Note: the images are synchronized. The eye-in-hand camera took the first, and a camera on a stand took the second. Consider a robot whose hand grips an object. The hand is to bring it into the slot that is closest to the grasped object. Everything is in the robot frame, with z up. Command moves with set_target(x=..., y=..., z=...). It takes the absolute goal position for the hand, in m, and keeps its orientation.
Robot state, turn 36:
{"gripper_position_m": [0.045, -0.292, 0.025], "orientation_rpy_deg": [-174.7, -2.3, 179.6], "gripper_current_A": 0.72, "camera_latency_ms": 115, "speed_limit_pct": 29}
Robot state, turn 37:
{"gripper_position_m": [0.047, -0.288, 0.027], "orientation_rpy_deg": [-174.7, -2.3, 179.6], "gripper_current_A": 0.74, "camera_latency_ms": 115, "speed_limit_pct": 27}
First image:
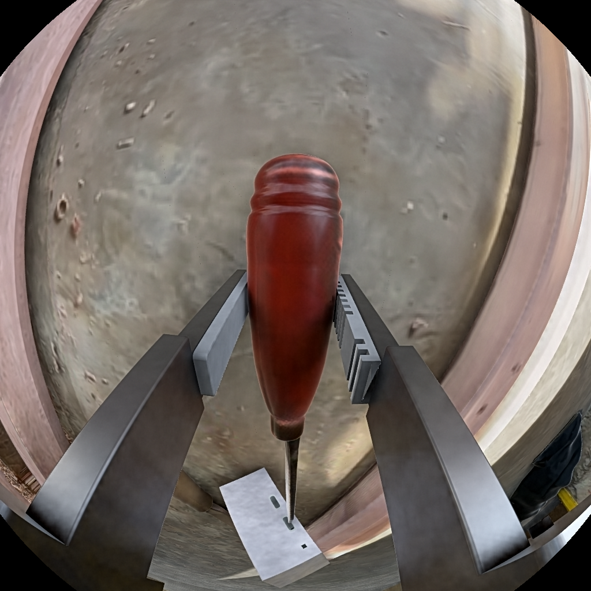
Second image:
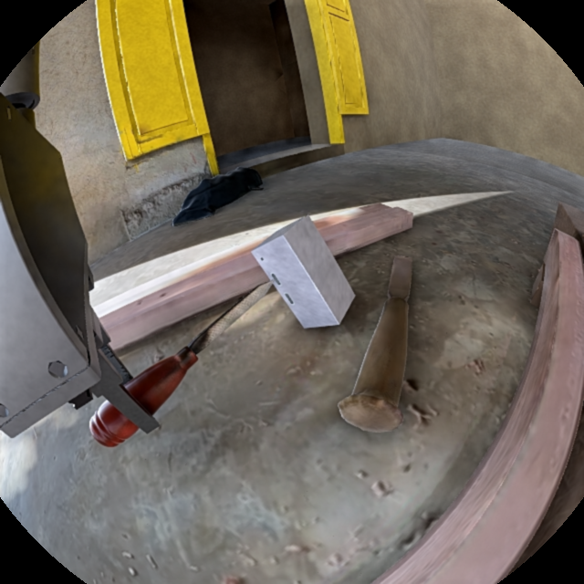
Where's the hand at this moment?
[0.047, -0.288, 0.027]
